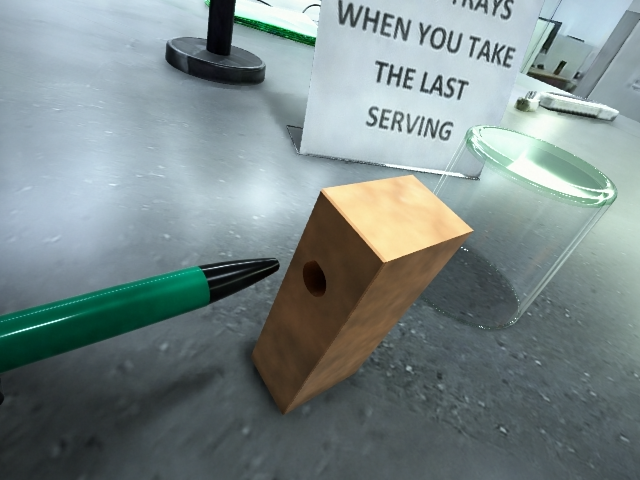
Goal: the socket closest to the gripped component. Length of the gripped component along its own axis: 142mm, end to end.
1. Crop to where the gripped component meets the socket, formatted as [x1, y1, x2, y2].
[140, 150, 380, 390]
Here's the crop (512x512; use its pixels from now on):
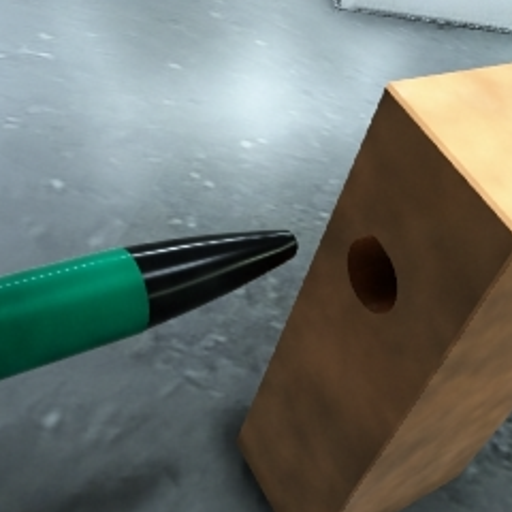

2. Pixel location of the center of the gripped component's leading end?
(291, 243)

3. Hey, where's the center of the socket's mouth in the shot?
(371, 273)

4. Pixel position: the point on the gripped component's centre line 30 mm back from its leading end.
(58, 310)

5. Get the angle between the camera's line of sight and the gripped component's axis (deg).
57°

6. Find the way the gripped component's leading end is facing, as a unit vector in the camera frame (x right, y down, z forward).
[0.74, -0.20, 0.64]

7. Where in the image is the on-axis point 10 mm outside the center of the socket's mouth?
(310, 294)

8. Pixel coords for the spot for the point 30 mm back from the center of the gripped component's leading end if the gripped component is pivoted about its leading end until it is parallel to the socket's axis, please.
(54, 310)

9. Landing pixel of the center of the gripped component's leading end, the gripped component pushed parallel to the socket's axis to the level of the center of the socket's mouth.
(349, 226)

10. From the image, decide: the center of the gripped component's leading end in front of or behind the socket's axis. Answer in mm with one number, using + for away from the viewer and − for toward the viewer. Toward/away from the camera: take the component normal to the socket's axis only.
1.6

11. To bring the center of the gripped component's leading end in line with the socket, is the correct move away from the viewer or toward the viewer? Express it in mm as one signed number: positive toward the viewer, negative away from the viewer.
1.6

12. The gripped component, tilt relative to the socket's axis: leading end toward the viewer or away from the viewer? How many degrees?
Away, 3°

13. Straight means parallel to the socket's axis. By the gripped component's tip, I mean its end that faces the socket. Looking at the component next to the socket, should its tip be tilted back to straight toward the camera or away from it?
Its tip should be tilted back toward the camera.
